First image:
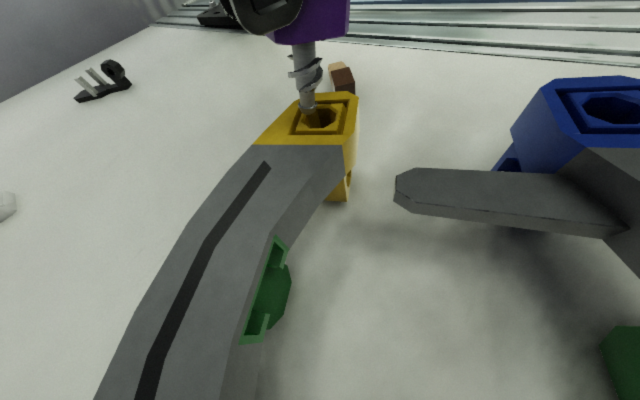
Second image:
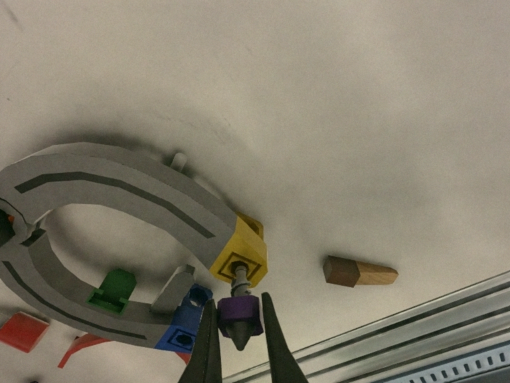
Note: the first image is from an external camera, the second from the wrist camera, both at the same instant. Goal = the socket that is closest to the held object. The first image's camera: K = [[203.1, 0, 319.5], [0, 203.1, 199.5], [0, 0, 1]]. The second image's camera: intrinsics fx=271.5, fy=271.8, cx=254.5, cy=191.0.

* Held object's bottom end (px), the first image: (308, 111)
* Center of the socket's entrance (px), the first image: (319, 116)
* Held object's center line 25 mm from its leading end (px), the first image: (302, 24)
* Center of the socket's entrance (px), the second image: (238, 269)
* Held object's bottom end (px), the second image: (241, 267)
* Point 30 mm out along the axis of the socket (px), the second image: (233, 313)
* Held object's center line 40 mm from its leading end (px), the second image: (240, 341)
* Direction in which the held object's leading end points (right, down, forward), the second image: [-0.03, -0.64, 0.77]
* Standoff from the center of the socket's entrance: 2 mm
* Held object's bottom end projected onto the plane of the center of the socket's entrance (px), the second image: (241, 265)
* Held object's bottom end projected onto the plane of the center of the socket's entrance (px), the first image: (309, 117)

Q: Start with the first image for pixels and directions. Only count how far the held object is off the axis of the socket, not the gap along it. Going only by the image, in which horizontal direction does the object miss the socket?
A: Leftward

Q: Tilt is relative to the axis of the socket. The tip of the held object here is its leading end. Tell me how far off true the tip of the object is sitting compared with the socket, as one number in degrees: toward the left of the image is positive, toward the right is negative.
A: 10°

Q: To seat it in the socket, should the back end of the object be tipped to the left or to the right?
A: left

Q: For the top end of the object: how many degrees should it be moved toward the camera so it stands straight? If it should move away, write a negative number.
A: +5°

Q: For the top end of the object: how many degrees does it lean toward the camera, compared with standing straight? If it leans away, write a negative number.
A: -5°

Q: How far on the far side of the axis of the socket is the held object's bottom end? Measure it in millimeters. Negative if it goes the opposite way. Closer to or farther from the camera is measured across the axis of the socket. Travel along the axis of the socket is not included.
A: 1

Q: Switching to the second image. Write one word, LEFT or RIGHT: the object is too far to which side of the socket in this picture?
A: RIGHT

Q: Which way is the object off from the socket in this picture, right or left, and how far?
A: Right, 1 mm
